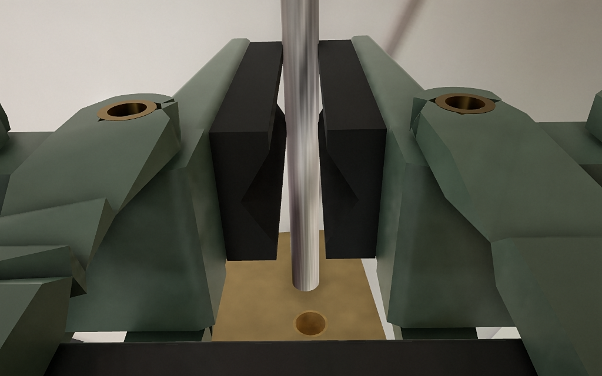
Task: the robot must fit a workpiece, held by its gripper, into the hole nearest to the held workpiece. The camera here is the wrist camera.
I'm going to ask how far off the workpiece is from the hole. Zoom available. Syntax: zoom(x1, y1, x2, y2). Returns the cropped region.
zoom(220, 200, 390, 370)
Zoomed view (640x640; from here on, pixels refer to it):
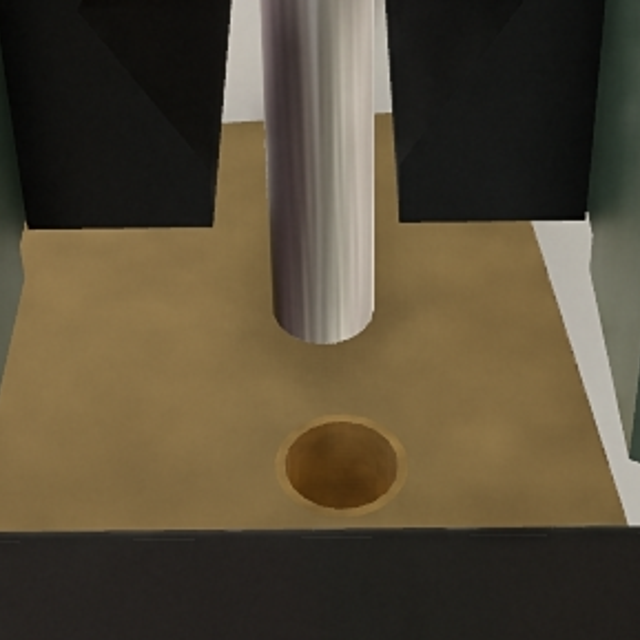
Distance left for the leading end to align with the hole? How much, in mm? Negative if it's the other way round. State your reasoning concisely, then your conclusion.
Leading end at [323, 310], hole at [341, 464]
Gap along the axis ≈ 13.7 mm
Pushed straight in, it lands at [324, 431]
Its miss has a component of 16.8 px left
Scale that way ≈ 11.88 px/mm
Offset = 16.8 / 11.88 = 1.4 mm
Final answer: -1.4
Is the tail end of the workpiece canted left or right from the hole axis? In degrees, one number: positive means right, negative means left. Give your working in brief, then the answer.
Leading end at [323, 310]
20 mm back along its center line: [318, 111]
If it were straight, that would be at [321, 109]
The difference has a component of 2.3 px left
At about 13.41 px/mm, that's 2.3 / 13.41 = 0.2 mm
Its tail end leans asin(0.2 / 20) = 1° that way, so its leading end points right
Final answer: -1
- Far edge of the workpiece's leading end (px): [323, 275]
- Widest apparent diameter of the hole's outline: 114 px
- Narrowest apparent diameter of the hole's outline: 87 px
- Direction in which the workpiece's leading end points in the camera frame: [0.02, 0.86, 0.51]
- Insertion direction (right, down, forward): [0.01, 0.86, 0.51]
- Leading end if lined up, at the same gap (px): [341, 342]
